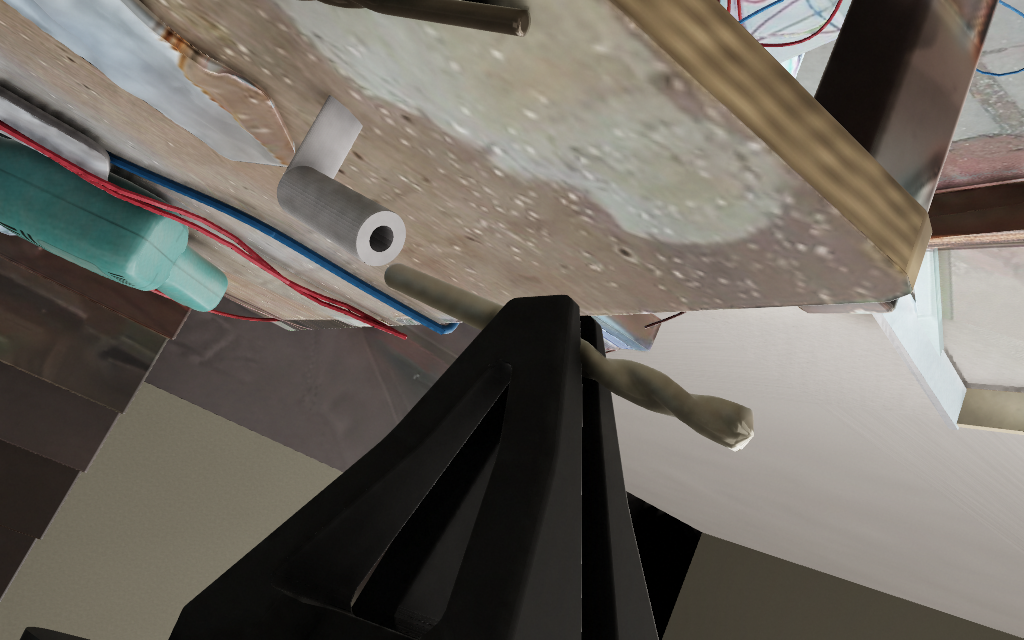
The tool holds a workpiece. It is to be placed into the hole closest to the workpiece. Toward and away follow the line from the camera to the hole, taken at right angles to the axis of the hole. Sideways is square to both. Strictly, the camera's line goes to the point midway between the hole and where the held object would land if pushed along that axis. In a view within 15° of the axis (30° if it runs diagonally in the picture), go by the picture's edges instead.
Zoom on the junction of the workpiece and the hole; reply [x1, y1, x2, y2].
[230, 190, 480, 440]
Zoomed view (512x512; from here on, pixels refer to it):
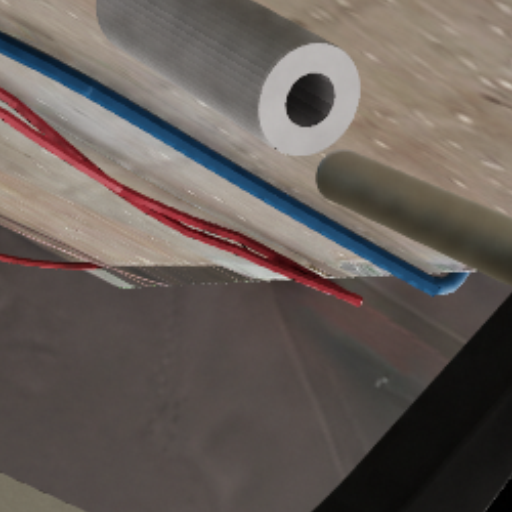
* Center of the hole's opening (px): (310, 100)
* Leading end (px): (340, 175)
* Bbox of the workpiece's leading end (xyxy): [315, 148, 364, 201]
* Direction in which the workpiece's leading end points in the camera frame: [-0.59, -0.26, 0.77]
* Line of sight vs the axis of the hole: 38°
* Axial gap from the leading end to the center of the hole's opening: 22.0 mm
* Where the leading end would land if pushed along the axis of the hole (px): (240, 111)
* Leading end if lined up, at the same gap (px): (412, 160)

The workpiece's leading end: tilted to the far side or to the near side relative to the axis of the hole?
Far side

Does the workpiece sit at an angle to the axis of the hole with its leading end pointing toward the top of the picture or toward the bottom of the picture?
Down

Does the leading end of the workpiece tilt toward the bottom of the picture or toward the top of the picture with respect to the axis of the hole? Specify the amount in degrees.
Down, 5°

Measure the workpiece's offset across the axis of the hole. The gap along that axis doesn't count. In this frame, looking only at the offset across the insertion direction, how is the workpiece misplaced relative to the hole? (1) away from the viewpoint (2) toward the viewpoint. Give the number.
2

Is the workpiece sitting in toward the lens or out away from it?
in
